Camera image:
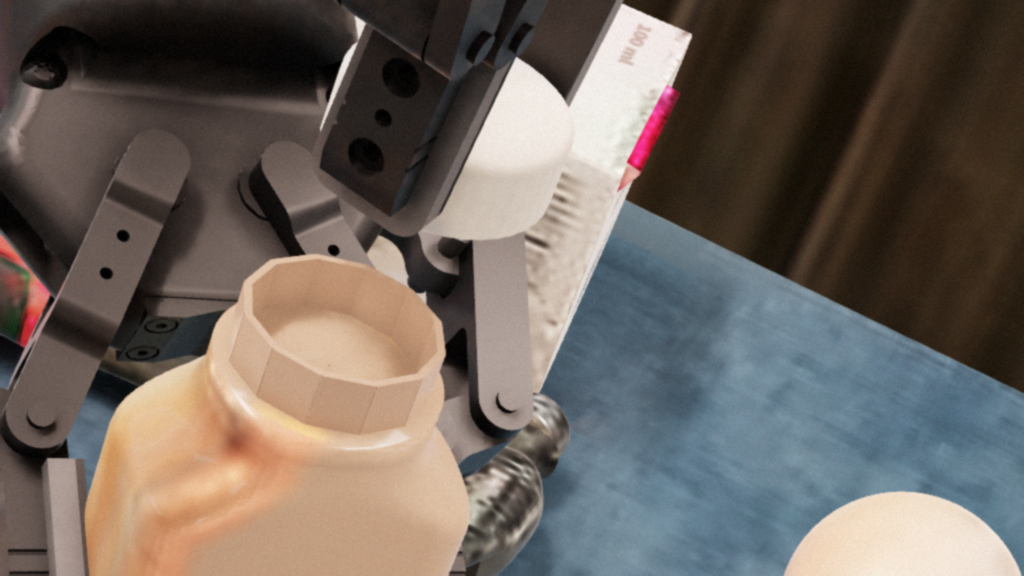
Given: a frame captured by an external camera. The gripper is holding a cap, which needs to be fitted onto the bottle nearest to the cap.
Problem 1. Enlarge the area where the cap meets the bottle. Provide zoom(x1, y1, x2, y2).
zoom(90, 0, 590, 500)
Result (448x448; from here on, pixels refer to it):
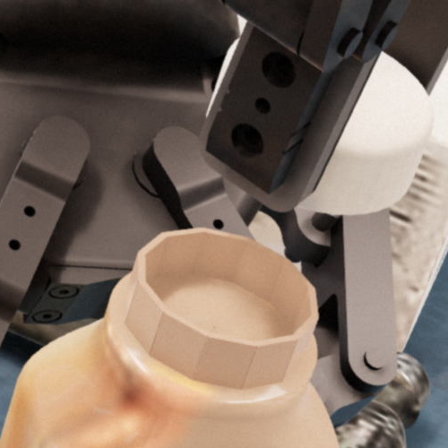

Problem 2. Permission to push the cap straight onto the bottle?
No. Swing the cap's rear end 3 degrees to the far side, pivoting on its lower end. Shift the cap 5 mm left and 24 mm to the near side. Then push it straight on.

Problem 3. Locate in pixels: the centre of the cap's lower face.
(309, 148)

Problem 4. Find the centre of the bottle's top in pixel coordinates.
(229, 284)

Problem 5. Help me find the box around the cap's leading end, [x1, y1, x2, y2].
[205, 85, 411, 216]

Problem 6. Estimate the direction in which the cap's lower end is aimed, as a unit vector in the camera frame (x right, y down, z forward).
[-0.30, 0.76, 0.58]

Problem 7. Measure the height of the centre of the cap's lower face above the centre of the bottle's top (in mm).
20 mm

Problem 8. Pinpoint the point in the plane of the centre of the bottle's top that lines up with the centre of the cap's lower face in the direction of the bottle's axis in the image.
(278, 230)

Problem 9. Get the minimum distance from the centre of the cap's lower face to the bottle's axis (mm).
24 mm
